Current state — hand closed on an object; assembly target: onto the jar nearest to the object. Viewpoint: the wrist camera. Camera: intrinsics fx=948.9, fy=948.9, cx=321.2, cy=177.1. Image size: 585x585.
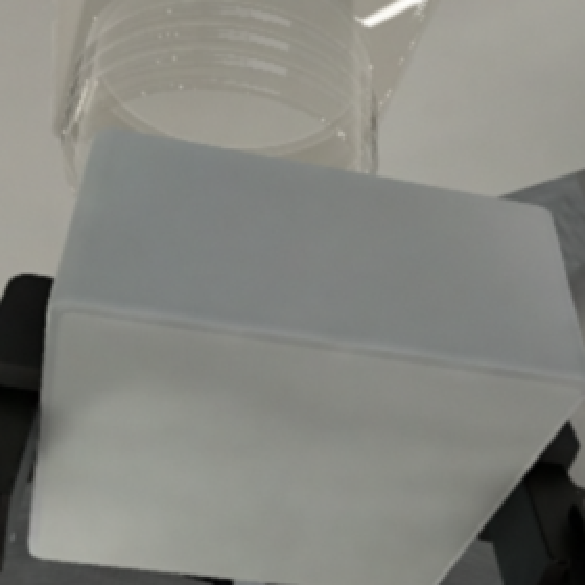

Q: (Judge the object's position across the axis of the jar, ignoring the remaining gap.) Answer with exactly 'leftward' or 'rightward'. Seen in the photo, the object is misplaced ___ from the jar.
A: rightward
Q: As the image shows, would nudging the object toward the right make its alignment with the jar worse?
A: Yes
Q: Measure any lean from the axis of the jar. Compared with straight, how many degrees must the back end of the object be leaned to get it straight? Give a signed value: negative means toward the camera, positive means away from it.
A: +10.8°
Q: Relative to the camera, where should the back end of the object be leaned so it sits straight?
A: Away from the camera
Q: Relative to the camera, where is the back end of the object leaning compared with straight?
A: Toward the camera
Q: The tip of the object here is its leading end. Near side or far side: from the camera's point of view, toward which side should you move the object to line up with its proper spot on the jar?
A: Near side
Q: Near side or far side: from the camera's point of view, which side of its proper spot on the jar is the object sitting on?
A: Far side
